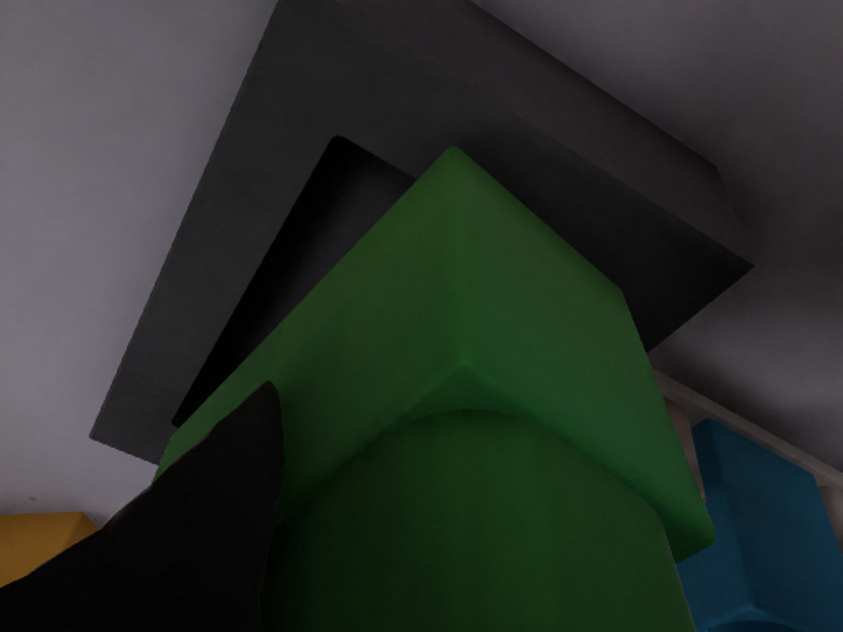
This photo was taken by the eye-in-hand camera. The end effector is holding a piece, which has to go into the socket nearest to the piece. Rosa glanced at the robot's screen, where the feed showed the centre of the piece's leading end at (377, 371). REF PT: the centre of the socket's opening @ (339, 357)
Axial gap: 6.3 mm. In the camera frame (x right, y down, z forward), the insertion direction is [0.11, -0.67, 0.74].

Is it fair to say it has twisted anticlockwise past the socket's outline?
No
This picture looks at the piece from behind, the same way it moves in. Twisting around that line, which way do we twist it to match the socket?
Counterclockwise.
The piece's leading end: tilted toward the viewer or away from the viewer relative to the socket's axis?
away
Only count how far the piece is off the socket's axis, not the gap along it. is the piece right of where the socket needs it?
yes
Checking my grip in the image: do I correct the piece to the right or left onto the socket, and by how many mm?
Left, 5.7 mm
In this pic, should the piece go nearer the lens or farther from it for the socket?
Farther
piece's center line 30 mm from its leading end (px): (358, 560)
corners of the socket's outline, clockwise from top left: (335, 132), (570, 267), (342, 496), (169, 424)
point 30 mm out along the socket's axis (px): (289, 540)
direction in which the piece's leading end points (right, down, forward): [0.01, -0.58, 0.81]
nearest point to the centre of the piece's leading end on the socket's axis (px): (331, 389)
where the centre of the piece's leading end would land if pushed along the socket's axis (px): (384, 339)
